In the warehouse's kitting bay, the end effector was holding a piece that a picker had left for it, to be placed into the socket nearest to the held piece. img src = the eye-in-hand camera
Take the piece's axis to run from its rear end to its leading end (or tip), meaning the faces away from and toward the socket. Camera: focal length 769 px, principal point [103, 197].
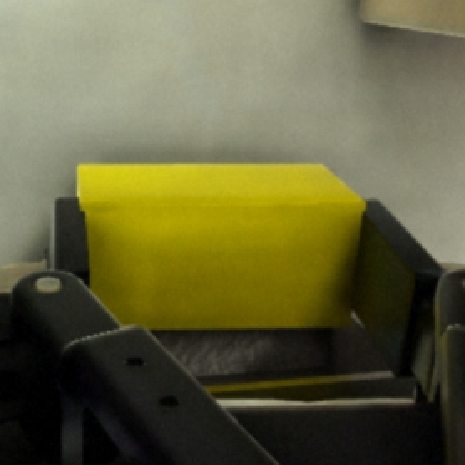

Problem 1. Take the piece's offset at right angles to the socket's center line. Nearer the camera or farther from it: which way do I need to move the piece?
Nearer the camera.

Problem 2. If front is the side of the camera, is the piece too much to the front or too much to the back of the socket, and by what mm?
Too much to the back, 13 mm.

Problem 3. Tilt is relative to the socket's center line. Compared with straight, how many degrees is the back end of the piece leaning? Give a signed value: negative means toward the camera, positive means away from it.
-2°

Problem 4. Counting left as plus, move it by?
-7 mm

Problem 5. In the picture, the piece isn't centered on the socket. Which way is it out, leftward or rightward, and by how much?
Leftward, 7 mm

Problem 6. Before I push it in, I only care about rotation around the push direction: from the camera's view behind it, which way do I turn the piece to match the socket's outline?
Counterclockwise

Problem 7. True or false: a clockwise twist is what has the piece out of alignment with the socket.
True
